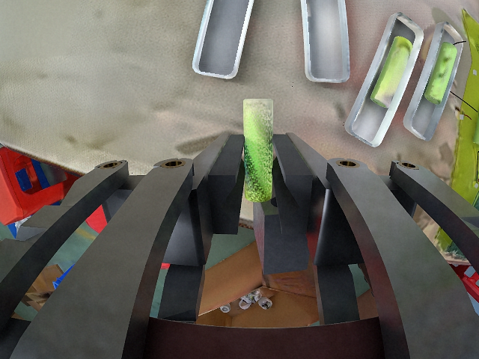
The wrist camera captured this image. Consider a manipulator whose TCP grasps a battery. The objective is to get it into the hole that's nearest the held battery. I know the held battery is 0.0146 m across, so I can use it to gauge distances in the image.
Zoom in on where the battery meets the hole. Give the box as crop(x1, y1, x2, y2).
crop(180, 110, 330, 260)
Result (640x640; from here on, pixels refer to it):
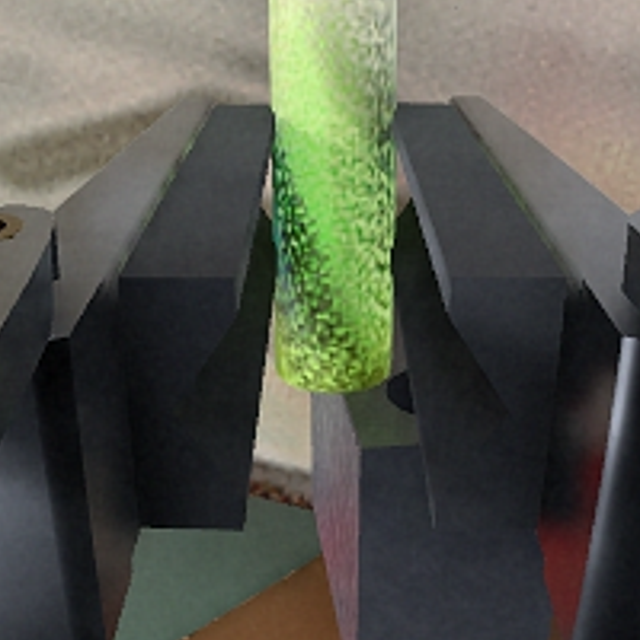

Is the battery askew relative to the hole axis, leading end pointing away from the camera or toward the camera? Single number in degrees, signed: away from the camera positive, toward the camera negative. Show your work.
If it were straight, the battery would be seen about 65° from end-on
It's seen about 68° from end-on
Its back end leans 68 - 65 = 3° away from the camera, so its leading end points toward the camera
=> -3

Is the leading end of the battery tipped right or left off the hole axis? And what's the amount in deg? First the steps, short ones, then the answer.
Leading end at (333,372)
30 mm back along its center line: (333,139)
If it were straight, that would be at (329,141)
The difference has a component of 3.3 px right
At about 8.44 px/mm, that's 3.3 / 8.44 = 0.4 mm
Its back end leans asin(0.4 / 30) = 1° that way, so its leading end points left
=> Left, 1 deg

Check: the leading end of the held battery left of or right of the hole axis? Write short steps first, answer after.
Leading end at (333,372), hole at (449,390)
Gap along the axis ≈ 4.0 mm
Pushed straight in, it lands at (333,401)
Its miss has a component of 115.7 px left
Scale that way ≈ 7.66 px/mm
Offset = 115.7 / 7.66 = 15.1 mm
=> Left

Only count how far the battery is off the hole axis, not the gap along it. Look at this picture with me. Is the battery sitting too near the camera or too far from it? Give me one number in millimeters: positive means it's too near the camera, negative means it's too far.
+3.6 mm

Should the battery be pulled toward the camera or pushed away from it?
pushed
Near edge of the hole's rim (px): (451,420)
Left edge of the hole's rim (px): (384,389)
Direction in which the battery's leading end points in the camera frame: [0.02, 0.95, 0.31]
